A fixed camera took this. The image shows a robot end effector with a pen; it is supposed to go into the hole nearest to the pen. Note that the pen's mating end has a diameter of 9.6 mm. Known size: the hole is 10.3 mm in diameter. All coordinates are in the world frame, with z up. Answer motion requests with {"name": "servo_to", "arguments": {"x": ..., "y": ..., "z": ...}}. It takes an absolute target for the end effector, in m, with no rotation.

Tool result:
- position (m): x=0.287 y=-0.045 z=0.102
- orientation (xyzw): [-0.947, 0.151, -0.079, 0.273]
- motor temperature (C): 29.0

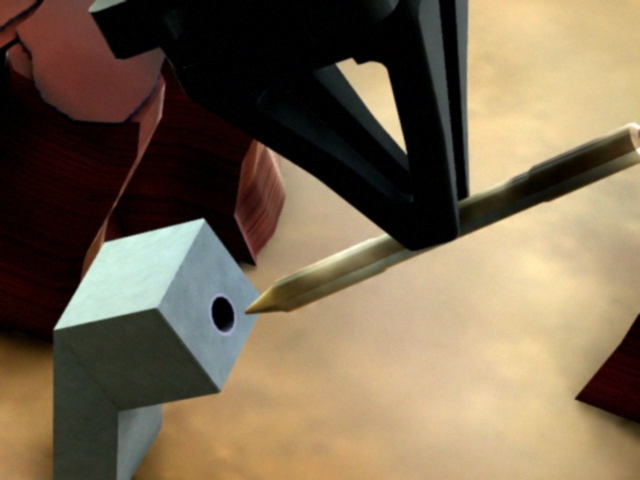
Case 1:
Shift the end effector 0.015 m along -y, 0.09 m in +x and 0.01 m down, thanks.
{"name": "servo_to", "arguments": {"x": 0.377, "y": -0.060, "z": 0.092}}

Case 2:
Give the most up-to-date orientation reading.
[-0.947, 0.151, -0.079, 0.273]
